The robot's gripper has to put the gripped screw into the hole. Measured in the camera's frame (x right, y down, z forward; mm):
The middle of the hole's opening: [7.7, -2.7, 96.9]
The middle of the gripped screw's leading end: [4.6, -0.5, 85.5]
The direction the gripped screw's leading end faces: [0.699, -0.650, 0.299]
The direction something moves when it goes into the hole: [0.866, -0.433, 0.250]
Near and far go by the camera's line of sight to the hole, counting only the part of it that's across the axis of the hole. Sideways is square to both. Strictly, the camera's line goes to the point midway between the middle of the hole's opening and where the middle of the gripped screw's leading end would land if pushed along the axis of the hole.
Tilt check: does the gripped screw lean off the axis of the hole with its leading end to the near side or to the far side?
Far side
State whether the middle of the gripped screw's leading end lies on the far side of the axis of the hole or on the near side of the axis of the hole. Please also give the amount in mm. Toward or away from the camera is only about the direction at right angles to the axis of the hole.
Near side, 10 mm
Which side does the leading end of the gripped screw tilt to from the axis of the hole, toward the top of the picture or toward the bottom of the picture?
Up
